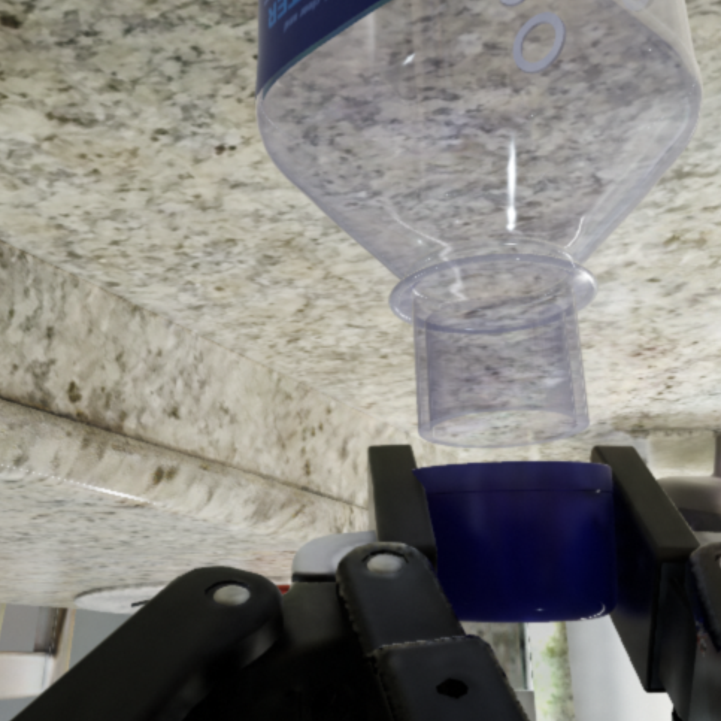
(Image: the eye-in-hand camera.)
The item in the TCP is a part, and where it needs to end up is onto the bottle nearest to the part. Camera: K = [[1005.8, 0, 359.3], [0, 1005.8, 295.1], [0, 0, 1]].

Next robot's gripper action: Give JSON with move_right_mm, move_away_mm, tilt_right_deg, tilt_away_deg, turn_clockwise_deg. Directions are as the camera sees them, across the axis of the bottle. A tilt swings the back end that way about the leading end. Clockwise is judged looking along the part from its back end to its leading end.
{"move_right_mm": -0.3, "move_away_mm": -10.1, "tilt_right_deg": 2, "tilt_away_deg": -7, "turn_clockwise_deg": 0}
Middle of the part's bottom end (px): (508, 469)
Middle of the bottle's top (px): (503, 429)
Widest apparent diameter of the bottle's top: 172 px
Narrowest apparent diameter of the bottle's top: 40 px
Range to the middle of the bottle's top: 15.2 cm
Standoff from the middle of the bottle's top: 0.0040 m
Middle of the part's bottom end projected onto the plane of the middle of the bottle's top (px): (506, 444)
